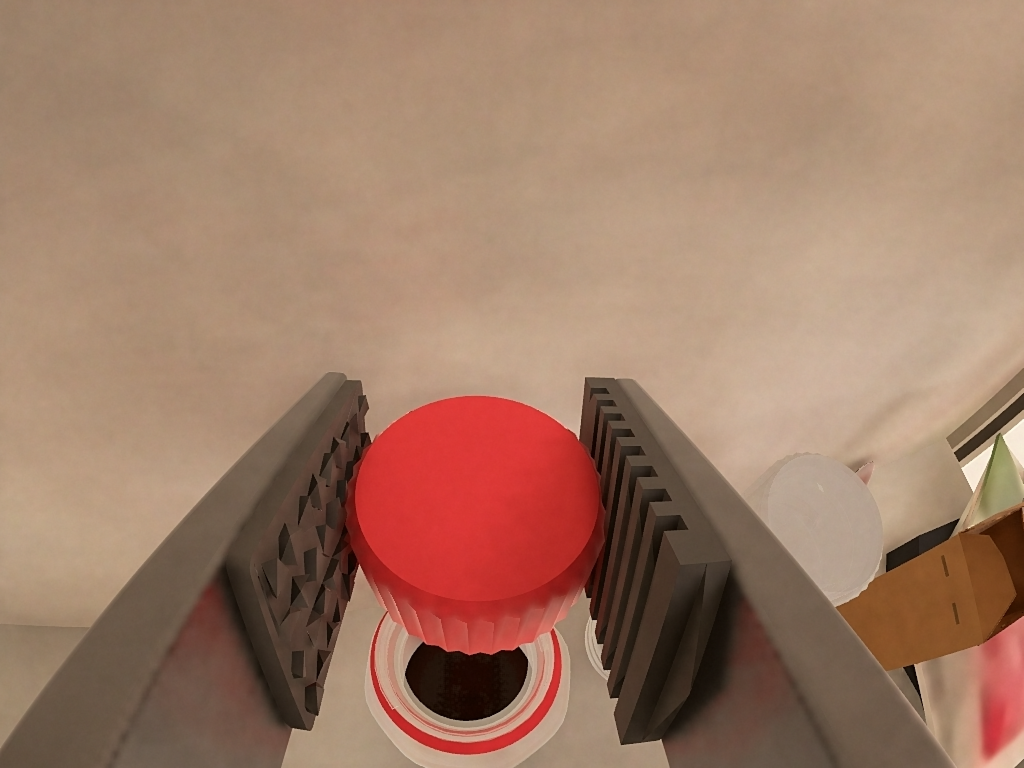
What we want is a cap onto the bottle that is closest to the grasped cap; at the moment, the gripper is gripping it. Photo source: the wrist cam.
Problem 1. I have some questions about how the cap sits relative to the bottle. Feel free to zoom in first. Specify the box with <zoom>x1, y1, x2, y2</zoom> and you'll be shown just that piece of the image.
<zoom>180, 248, 700, 768</zoom>
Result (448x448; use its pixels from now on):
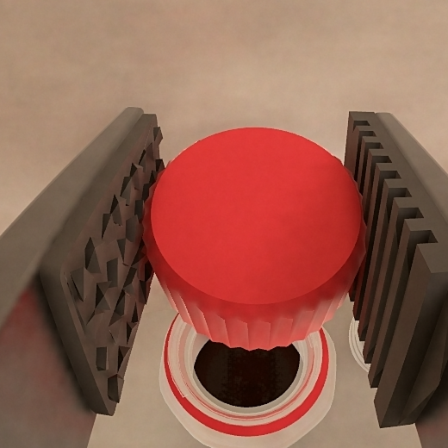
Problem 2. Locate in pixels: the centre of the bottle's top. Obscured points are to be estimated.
(245, 350)
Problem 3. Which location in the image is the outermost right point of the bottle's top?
(323, 351)
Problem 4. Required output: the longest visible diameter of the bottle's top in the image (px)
154 px
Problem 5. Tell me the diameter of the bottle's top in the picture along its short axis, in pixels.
144 px
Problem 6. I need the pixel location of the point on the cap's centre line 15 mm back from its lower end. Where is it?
(255, 210)
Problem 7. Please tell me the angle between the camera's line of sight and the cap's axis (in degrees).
26 deg
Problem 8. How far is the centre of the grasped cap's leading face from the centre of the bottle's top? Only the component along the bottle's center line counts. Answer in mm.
Hard to tell from nearly end-on: probably 2 to 13 mm. A look from the side would help.
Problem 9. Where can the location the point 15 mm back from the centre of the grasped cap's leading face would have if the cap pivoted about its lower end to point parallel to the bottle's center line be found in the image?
(257, 226)
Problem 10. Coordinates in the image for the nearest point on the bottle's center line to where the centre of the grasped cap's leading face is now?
(244, 346)
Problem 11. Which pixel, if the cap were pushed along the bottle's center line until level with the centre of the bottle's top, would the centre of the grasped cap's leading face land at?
(255, 271)
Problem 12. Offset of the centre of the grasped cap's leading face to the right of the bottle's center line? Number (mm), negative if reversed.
1
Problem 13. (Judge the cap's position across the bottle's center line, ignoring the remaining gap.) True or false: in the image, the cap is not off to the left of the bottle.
True
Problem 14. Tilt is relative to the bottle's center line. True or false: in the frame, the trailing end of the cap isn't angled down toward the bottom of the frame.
True
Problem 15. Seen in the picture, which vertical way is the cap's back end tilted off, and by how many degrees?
Up, 9°
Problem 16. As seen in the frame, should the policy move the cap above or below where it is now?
Below
